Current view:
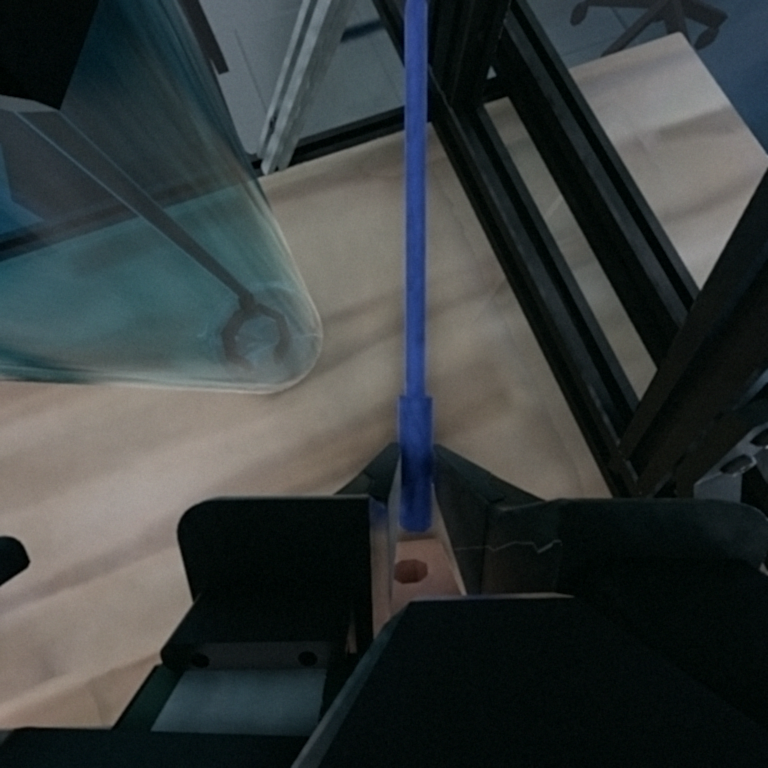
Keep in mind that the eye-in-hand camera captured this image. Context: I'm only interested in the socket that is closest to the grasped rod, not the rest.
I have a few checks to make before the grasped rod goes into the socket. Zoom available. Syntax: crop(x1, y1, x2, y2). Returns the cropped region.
crop(320, 420, 540, 640)
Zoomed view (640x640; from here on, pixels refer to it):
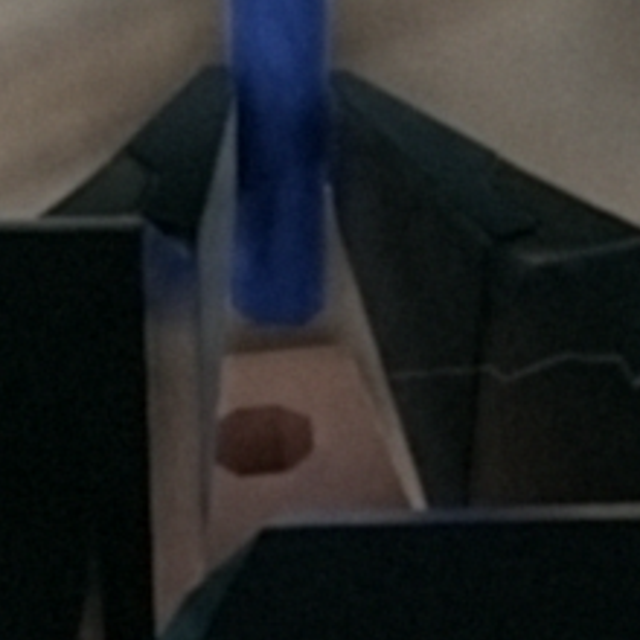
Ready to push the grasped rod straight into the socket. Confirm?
No. Tilt the grasped rod's back end 7 degrees left and 11 degrees away from the camera, pivoting on its leading end. Shift the grasped rod 4.7 mm left and 3.3 mm towards the camera. Then guide it straight in.
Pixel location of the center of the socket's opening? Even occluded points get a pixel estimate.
x=260, y=437
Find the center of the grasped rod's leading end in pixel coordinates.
x=276, y=296
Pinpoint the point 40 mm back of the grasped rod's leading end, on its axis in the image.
x=276, y=32
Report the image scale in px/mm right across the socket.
7.1
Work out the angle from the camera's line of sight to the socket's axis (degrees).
60 degrees
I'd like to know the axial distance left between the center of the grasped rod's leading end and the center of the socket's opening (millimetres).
17.0 mm
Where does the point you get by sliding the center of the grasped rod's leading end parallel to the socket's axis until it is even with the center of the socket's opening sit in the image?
x=291, y=420
